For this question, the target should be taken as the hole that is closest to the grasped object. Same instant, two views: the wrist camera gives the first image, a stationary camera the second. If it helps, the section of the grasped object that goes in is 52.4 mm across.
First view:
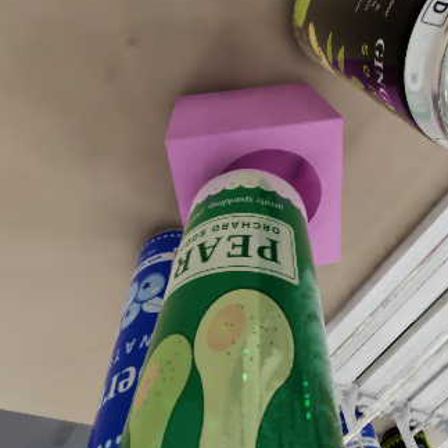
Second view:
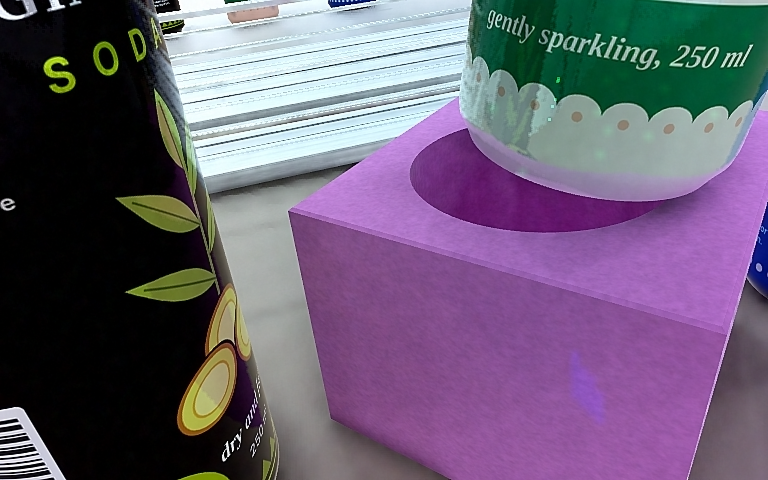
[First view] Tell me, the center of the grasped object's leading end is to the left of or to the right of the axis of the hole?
left

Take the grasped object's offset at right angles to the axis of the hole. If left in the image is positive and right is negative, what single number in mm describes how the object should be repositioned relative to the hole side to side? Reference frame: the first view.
-9.8 mm

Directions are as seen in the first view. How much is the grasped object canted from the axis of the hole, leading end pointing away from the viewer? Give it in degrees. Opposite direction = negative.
-2
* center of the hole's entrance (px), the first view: (267, 199)
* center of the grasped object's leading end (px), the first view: (248, 209)
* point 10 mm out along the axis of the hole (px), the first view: (270, 211)
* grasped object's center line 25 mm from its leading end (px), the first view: (246, 250)
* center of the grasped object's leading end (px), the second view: (584, 143)
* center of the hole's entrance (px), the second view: (536, 165)
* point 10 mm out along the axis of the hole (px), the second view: (538, 121)
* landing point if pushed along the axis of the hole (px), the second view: (581, 174)
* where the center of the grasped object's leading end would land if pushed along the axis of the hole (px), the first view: (247, 201)

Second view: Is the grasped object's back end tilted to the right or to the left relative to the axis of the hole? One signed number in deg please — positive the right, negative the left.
9

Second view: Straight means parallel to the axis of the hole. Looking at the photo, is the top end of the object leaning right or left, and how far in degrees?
Right, 9°
